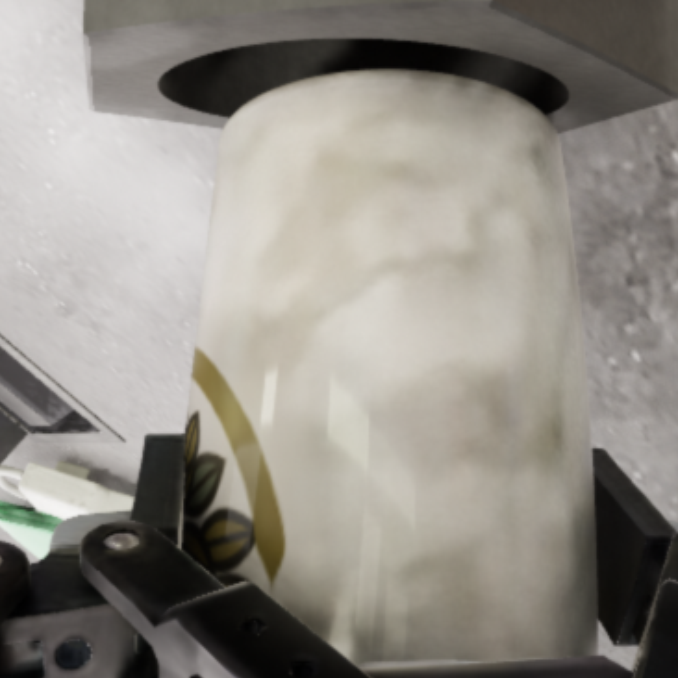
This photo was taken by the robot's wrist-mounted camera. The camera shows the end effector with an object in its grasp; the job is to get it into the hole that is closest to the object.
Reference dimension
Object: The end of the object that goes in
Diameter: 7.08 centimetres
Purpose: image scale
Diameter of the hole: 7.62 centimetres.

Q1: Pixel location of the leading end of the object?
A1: [389, 136]
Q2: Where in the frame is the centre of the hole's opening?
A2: [363, 94]
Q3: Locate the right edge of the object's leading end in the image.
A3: [552, 142]
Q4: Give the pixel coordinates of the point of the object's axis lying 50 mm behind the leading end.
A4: [389, 392]
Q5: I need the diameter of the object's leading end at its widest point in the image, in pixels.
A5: 330 px
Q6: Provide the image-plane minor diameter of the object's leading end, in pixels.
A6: 126 px
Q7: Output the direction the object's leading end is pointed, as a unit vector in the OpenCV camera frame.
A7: [0.03, -1.00, 0.03]
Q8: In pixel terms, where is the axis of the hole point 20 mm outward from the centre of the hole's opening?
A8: [362, 198]
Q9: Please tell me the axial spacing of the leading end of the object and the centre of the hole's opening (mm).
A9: 7 mm
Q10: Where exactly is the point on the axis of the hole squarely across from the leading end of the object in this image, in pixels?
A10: [363, 129]
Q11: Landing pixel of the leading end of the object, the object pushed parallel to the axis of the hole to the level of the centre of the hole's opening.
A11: [389, 102]
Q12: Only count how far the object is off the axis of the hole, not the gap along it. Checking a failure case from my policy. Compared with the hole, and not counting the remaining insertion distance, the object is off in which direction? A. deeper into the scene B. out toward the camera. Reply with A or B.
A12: A
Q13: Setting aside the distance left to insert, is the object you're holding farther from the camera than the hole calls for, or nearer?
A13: Farther
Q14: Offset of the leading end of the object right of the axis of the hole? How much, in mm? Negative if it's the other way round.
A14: 5
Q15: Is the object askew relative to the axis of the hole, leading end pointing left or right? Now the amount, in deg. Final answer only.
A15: Left, 1.2°
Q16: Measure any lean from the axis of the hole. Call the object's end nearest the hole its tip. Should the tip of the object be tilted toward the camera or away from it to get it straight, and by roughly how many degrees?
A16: Toward the camera, 12.3°
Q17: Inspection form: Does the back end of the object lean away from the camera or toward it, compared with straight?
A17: The back end leans 12.3° toward the camera.
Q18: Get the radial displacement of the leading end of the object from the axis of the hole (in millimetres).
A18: 9 mm
